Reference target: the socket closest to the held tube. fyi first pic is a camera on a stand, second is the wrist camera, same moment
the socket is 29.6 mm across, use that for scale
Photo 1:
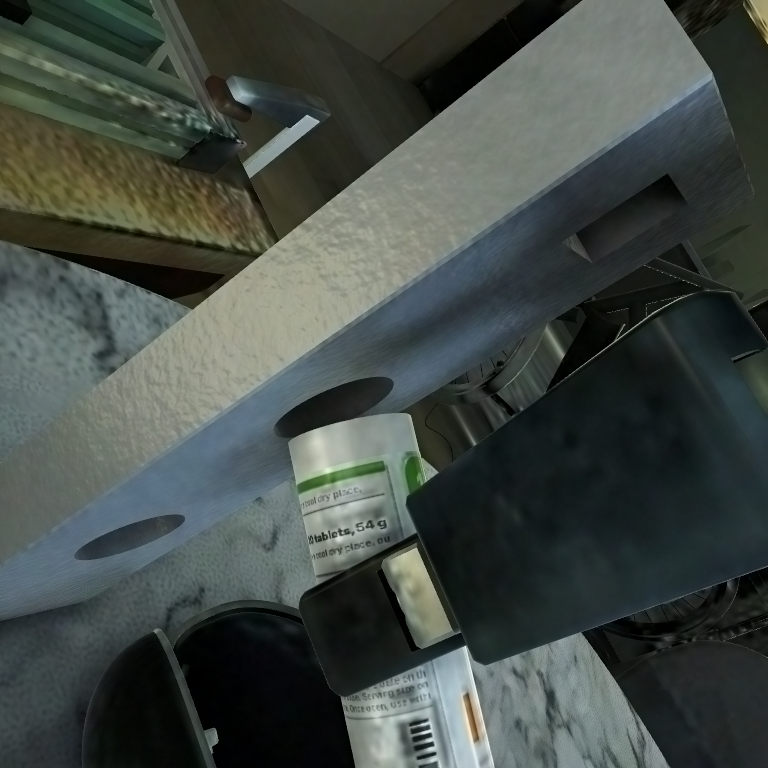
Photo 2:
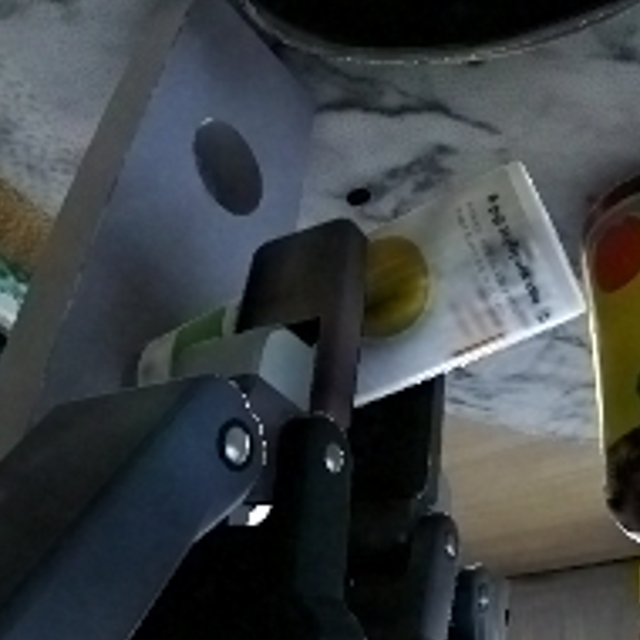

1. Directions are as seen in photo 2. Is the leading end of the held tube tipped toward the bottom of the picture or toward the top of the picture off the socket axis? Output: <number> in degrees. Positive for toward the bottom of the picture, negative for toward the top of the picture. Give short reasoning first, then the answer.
Leading end at [184, 399]
50 mm back along its center line: [392, 308]
If it were straight, that would be at [392, 354]
The difference has a component of 46.3 px toward the top of the picture
At about 5.68 px/mm, that's 46.3 / 5.68 = 8.2 mm
Its rear end leans asin(8.2 / 50) = 9° that way, so its leading end points toward the bottom of the picture
=> +9

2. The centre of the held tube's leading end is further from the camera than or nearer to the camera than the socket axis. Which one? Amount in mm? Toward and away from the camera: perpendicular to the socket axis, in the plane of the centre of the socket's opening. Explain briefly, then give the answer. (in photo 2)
Photo 2: leading end at [184, 399], socket at [170, 403]
Photo 1: leading end at [349, 430], socket at [334, 408]
Let g be the gap along the axis, d the offset away from photo 2's camera, and s the offset downward in photo 2
s ≈ -0.2 mm
In photo 2 it looks 3.1 mm out along the axis: 0.71 g + 0.71 d = 3.1
In photo 1 it looks 5.9 mm out along the axis: 0.96 g - 0.12 d - 0.25 s = 5.9
Solving: g = 5.9 mm, d = -1.5 mm
=> nearer, 1.5 mm

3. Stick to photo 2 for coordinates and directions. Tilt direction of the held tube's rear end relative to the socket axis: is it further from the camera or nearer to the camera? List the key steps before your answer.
If it were straight, the held tube would be seen about 46° from end-on
It's seen about 54° from end-on
Its rear end leans 54 - 46 = 8° further from the camera, so its leading end points nearer to the camera
=> further
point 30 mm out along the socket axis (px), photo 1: [386, 530]
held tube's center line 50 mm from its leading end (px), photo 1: [400, 655]
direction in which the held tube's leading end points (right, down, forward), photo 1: [-0.22, -0.95, 0.20]
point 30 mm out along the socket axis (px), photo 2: [278, 381]
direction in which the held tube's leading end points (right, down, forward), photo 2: [-0.80, 0.38, 0.46]
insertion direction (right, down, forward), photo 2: [-0.78, 0.22, 0.59]
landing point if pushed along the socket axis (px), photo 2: [165, 403]
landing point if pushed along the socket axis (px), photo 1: [340, 407]
